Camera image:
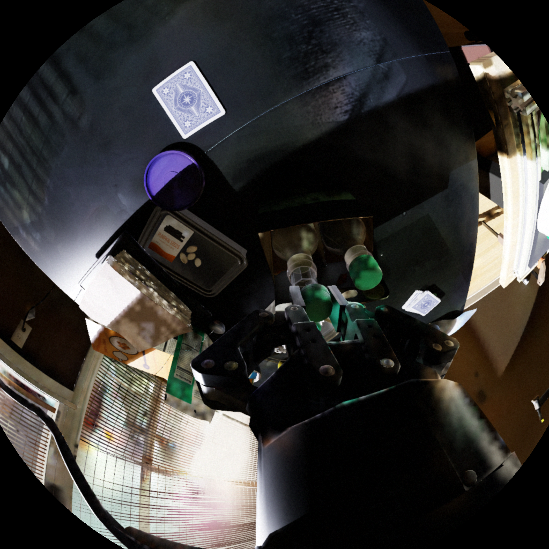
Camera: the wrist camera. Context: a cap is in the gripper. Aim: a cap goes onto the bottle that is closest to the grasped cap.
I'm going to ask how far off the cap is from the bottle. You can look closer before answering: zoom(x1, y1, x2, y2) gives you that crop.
zoom(260, 240, 360, 340)
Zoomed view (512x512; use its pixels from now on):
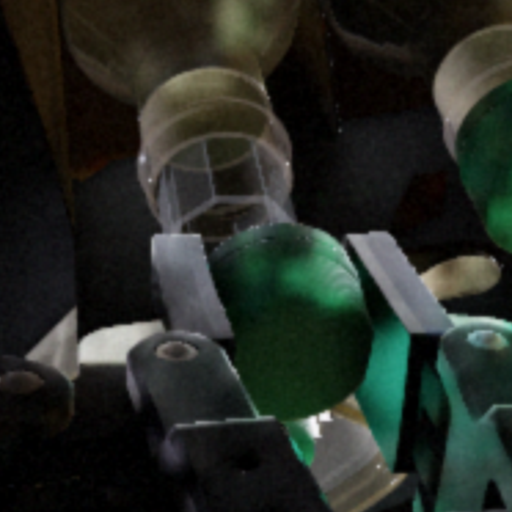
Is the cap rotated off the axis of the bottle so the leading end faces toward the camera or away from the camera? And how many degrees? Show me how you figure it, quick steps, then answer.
If it were straight, the cap would be seen about 48° from end-on
It's seen about 41° from end-on
Its rear end leans 48 - 41 = 7° toward the camera, so its leading end points away from the camera
So: away, 7 degrees
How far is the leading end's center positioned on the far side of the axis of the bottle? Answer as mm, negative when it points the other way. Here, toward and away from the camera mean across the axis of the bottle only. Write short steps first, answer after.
Leading end at (273, 287), bottle at (231, 243)
Gap along the axis ≈ 4.7 mm
Pushed straight on, it lands at (268, 265)
Its miss has a component of 29.5 px away from the camera
Scale that way ≈ 4.45 px/mm
Offset = 29.5 / 4.45 = 6.6 mm
So: 6.6
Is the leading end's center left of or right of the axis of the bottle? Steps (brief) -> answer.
Leading end at (273, 287), bottle at (231, 243)
Gap along the axis ≈ 4.7 mm
Pushed straight on, it lands at (268, 265)
Its miss has a component of 31.3 px right
Scale that way ≈ 6.43 px/mm
Offset = 31.3 / 6.43 = 4.9 mm
So: right
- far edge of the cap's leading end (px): (284, 344)
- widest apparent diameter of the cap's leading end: 162 px
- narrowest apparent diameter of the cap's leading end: 121 px
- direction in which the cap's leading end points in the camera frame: [-0.01, -0.56, 0.83]
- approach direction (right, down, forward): [-0.04, -0.65, 0.75]
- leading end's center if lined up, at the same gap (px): (236, 265)
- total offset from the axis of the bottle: 8.2 mm
